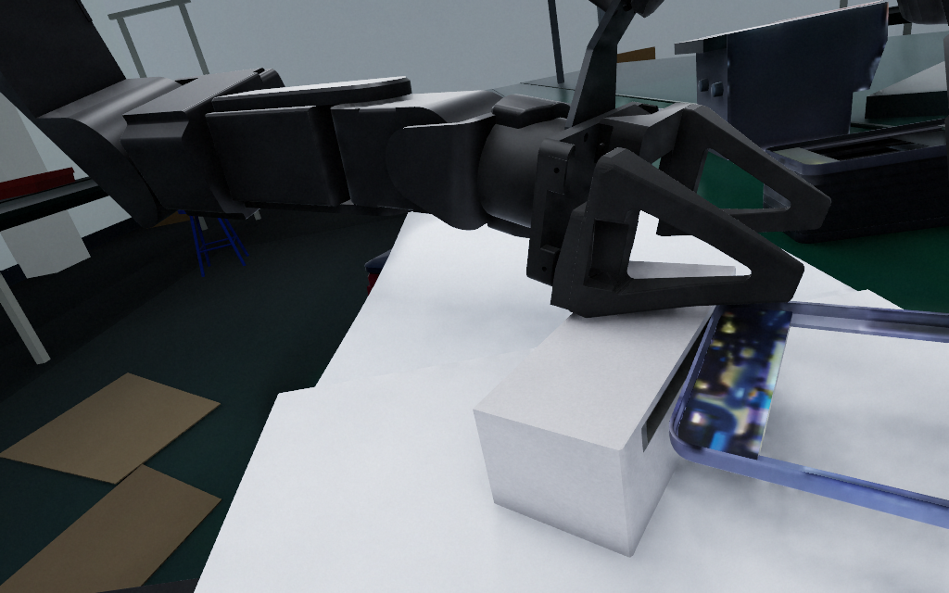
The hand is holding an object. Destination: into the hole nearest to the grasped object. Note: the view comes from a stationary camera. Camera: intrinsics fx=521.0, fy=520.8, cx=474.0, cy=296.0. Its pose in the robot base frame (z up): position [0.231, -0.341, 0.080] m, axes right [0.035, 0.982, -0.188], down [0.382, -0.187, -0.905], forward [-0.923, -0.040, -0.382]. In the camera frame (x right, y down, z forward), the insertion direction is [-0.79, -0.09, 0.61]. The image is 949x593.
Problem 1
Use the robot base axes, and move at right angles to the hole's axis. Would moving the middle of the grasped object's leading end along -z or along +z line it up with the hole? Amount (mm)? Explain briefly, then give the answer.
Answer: Move toward the bottom of the picture ≈ 1.6 mm, along [0.43, -0.34, -0.84]
Move to the far side ≈ 0.7 mm, along [-0.65, 0.52, -0.55]
z: 1.6 × -0.84 + 0.7 × -0.55 = -1.7 mm
Final answer: 1.7 mm -z

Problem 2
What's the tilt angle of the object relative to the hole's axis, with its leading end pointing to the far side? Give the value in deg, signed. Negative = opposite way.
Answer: -1

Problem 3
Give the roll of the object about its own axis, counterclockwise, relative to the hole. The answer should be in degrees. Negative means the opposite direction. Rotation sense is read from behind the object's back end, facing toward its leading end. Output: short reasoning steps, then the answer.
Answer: Across its leading end, its midline runs from (693, 358) to (694, 372)
Matched to the hole, that would run from (694, 356) to (694, 373)
So it's rolled about 11° counterclockwise
Final answer: 11

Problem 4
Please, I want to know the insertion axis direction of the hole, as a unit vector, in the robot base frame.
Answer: [-0.62, -0.78, 0.00]

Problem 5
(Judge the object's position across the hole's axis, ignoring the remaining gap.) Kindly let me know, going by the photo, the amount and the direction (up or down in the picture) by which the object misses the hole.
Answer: Up, 1.6 mm

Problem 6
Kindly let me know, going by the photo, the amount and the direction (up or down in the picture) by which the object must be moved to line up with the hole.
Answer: Down, 1.6 mm

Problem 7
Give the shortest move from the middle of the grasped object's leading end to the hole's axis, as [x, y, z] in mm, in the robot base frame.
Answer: [0.2, -0.2, -1.7]
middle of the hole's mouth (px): (685, 368)
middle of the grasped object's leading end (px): (694, 365)
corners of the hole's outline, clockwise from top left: (714, 310), (714, 328), (647, 444), (646, 422)
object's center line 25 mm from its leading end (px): (774, 378)
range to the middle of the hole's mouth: 20.4 cm
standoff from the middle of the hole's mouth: 3.0 mm
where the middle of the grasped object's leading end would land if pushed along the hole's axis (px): (685, 363)
